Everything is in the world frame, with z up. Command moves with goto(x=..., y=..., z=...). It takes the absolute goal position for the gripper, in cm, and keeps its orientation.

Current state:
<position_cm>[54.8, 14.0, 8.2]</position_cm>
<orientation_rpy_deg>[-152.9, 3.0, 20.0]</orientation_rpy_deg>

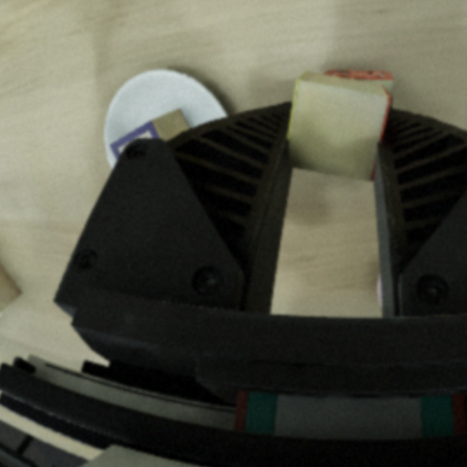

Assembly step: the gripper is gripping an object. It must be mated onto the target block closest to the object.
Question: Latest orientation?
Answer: [-152.9, 3.0, 20.0]
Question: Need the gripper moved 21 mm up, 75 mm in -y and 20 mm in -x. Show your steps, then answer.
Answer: Now at [54.8, 14.0, 8.2]
Move by [-2.0, -7.5, 2.1]
x: 54.8 - 2.0 = 52.8
y: 14.0 - 7.5 = 6.5
z: 8.2 + 2.1 = 10.3
Answer: goto(x=52.8, y=6.5, z=10.3)
